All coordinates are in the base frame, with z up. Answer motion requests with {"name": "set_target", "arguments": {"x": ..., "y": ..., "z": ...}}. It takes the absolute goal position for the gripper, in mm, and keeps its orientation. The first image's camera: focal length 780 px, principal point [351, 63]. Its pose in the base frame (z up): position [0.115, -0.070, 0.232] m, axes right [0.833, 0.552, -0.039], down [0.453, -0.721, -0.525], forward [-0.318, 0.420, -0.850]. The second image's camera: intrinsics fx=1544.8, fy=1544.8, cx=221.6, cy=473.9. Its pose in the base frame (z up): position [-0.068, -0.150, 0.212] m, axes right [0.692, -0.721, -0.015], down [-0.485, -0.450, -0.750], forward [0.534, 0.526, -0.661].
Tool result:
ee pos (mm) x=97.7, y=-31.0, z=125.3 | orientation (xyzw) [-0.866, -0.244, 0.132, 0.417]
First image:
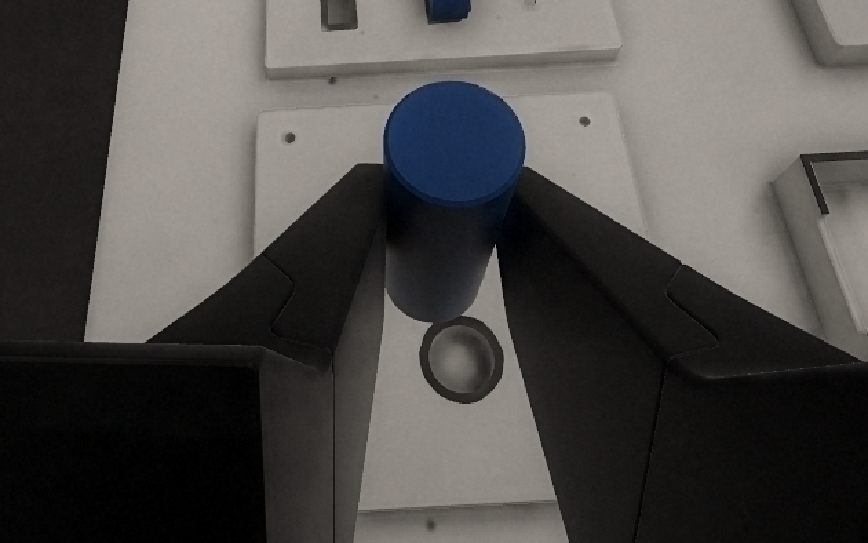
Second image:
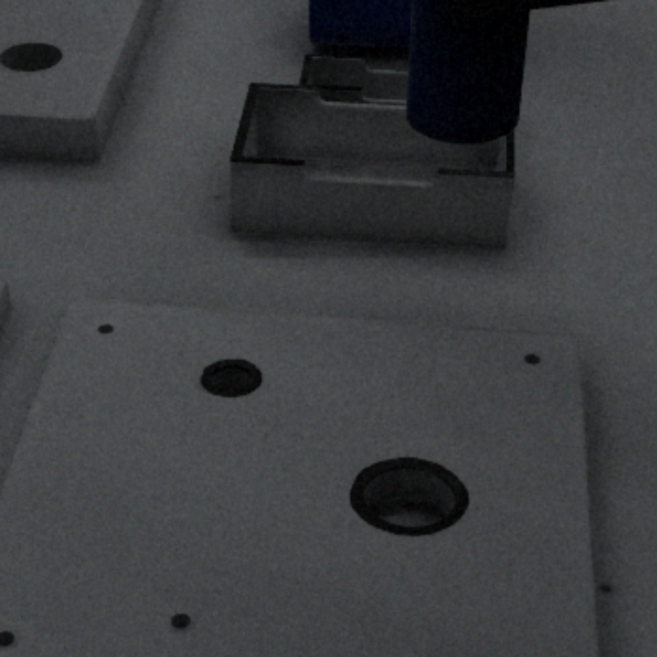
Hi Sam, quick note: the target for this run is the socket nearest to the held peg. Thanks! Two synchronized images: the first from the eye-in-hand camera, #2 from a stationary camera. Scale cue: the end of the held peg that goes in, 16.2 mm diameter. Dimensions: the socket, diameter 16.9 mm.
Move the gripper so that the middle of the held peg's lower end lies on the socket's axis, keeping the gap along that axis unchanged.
{"name": "set_target", "arguments": {"x": 106.0, "y": -21.7, "z": 125.3}}
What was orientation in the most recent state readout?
[-0.866, -0.244, 0.132, 0.417]
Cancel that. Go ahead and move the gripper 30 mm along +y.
{"name": "set_target", "arguments": {"x": 97.7, "y": -1.0, "z": 125.3}}
